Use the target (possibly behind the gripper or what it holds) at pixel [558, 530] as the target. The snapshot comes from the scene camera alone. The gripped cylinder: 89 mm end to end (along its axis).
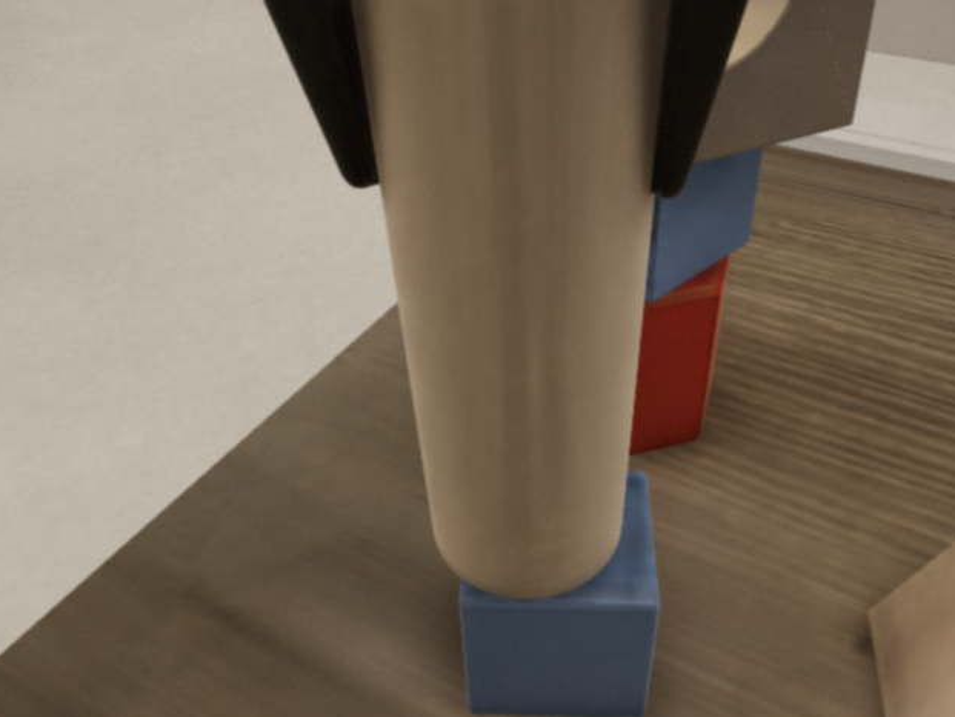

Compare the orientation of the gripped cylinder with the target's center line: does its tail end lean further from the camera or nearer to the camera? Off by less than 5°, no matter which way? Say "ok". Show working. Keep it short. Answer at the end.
If it were straight, the gripped cylinder would be seen about 44° from end-on
It's seen about 36° from end-on
Its tail end leans 44 - 36 = 8° nearer to the camera, so its bottom points further from the camera
Answer: Nearer

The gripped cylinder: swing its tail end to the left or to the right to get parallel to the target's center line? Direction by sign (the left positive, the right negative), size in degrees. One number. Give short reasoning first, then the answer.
Bottom at (526, 518)
50 mm back along its center line: (519, 259)
If it were straight, that would be at (522, 228)
The difference has a component of 1.7 px to the left
At about 8.53 px/mm, that's 1.7 / 8.53 = 0.2 mm
Its tail end leans asin(0.2 / 50) = 0° that way
Answer: 0

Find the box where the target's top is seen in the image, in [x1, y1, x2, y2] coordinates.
[457, 465, 661, 605]

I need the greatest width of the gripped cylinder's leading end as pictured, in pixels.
188 px

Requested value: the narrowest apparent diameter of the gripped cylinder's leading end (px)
152 px

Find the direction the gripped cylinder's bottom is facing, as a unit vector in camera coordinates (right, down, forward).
[0.04, 0.65, 0.75]

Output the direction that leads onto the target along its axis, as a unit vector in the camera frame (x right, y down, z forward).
[0.03, 0.75, 0.67]

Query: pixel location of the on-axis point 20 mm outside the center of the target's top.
(560, 433)

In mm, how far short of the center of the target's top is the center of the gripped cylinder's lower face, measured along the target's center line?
1.9 mm

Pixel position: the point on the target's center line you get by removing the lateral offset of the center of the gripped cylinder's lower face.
(558, 521)

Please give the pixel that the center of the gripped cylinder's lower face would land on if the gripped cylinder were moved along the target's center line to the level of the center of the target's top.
(527, 527)
